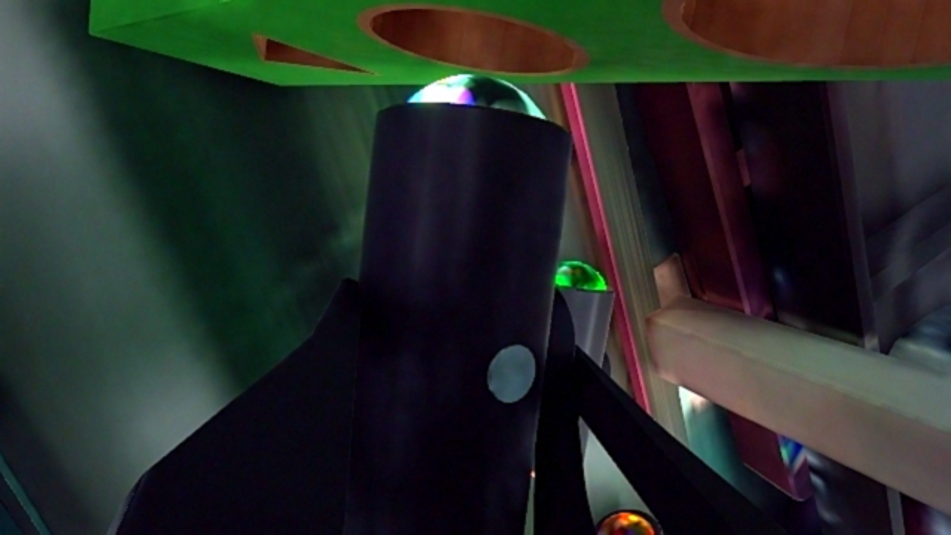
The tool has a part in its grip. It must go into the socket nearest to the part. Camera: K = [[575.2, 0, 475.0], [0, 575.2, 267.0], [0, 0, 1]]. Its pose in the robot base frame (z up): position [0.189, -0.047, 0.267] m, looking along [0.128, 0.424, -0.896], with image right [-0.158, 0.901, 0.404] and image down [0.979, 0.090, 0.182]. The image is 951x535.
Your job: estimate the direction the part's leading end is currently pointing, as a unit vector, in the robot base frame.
[-1.00, -0.01, -0.09]
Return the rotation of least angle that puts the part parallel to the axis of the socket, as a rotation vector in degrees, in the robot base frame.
[0, 5, 0]
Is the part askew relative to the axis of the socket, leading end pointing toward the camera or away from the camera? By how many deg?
away, 4°
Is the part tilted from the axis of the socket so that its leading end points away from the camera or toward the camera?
away
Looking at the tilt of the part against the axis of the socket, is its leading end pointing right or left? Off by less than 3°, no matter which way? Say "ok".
ok
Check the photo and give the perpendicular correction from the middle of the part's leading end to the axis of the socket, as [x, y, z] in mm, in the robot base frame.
[0.0, -2.6, -0.3]
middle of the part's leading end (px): (480, 79)
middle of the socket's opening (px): (474, 46)
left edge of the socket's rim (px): (370, 27)
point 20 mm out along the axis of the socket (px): (459, 137)
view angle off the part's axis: 75°
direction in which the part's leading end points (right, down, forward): [0.12, -0.99, -0.05]
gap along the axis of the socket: 6.6 mm
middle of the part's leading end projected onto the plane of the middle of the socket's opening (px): (485, 48)
